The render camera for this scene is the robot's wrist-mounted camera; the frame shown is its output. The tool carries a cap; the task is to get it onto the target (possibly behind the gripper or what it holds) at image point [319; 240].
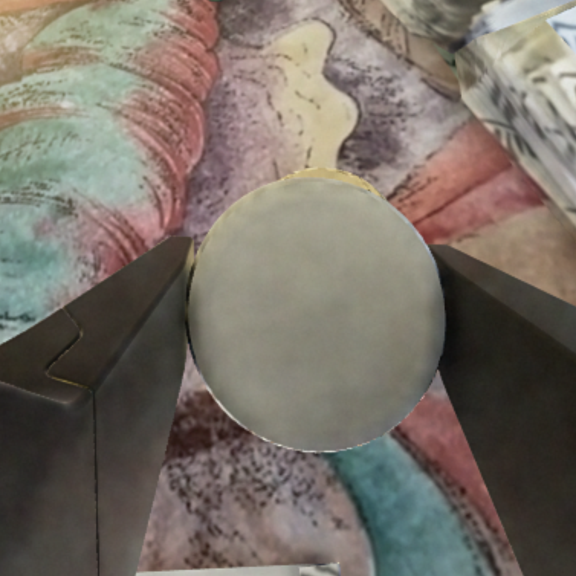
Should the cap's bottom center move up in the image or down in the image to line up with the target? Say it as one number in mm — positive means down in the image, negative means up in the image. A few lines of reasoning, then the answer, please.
Bottom at [310, 300], target at [319, 240]
Gap along the axis ≈ 40.3 mm
Pushed straight on, it lands at [325, 314]
Its miss has a component of 73.4 px down in the image
Scale that way ≈ 4.66 px/mm
Offset = 73.4 / 4.66 = 15.8 mm
=> -15.8
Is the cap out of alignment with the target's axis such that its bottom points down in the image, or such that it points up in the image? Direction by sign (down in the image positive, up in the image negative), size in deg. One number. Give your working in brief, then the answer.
Bottom at [310, 300]
10 mm back along its center line: [317, 315]
If it were straight, that would be at [304, 295]
The difference has a component of 19.3 px down in the image
At about 7.34 px/mm, that's 19.3 / 7.34 = 2.6 mm
Its top leans asin(2.6 / 10) = 15° that way, so its bottom points up in the image
=> -15
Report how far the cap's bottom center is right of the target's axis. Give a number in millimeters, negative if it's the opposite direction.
0.3
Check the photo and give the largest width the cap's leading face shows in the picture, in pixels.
257 px
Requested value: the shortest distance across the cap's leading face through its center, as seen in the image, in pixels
242 px
